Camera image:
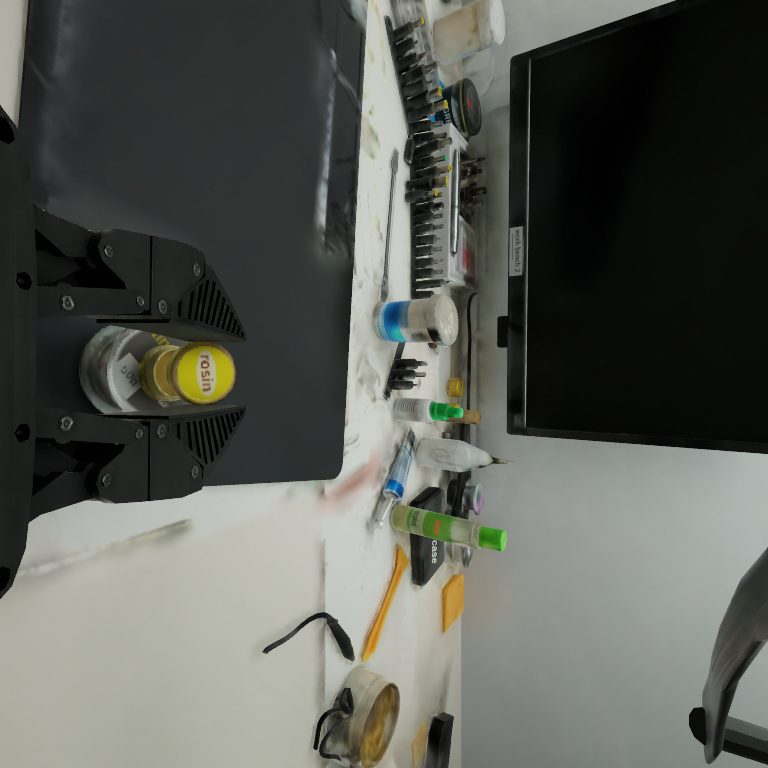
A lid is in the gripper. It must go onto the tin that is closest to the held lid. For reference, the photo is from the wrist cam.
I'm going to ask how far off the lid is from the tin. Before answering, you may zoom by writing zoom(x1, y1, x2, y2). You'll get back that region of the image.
zoom(110, 290, 300, 480)
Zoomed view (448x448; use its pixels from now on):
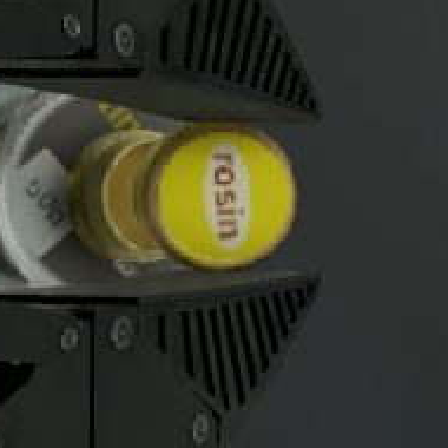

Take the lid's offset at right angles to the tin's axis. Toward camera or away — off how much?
6 mm toward the camera.
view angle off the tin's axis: 33 deg
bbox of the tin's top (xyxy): [101, 136, 214, 257]

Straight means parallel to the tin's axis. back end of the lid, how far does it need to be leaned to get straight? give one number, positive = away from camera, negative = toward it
+18°

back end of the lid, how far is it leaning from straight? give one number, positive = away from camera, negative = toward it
-18°
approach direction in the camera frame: [-0.85, -0.02, 0.52]
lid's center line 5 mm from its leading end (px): [221, 196]
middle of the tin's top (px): [161, 196]
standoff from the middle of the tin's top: 27 mm
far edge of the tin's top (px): [214, 197]
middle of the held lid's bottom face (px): [213, 196]
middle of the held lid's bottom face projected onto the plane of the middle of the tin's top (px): [134, 195]
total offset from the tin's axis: 6 mm
